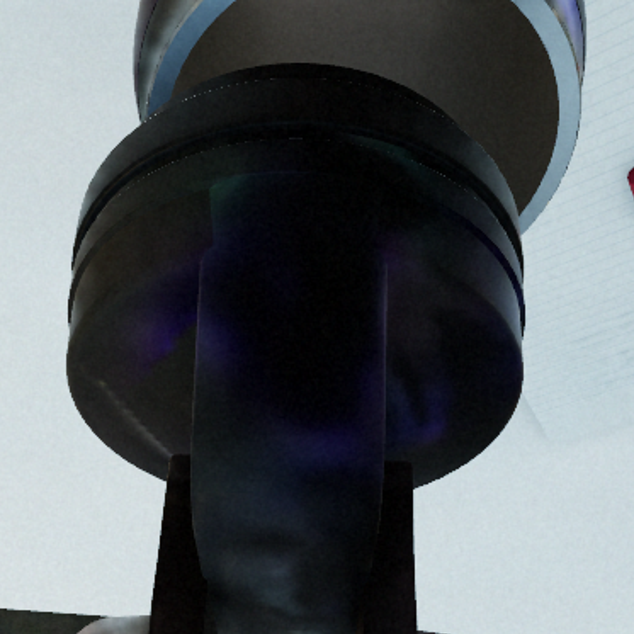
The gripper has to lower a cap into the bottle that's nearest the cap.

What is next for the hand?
Swing the cap's rear end 5° nearer to the camera, pivoting on its leading end. Move the cap 12 mm to the right and 8 mm nearer to the camera. Then guide it straight in.

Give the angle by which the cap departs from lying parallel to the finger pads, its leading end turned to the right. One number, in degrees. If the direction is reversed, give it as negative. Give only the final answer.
0
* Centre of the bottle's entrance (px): [358, 152]
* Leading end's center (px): [296, 231]
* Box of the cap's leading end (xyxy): [105, 63, 491, 348]
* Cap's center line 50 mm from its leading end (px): [289, 469]
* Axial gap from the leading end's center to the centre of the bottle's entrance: 11 mm
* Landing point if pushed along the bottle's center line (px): [296, 191]
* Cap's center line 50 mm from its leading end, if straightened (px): [296, 451]
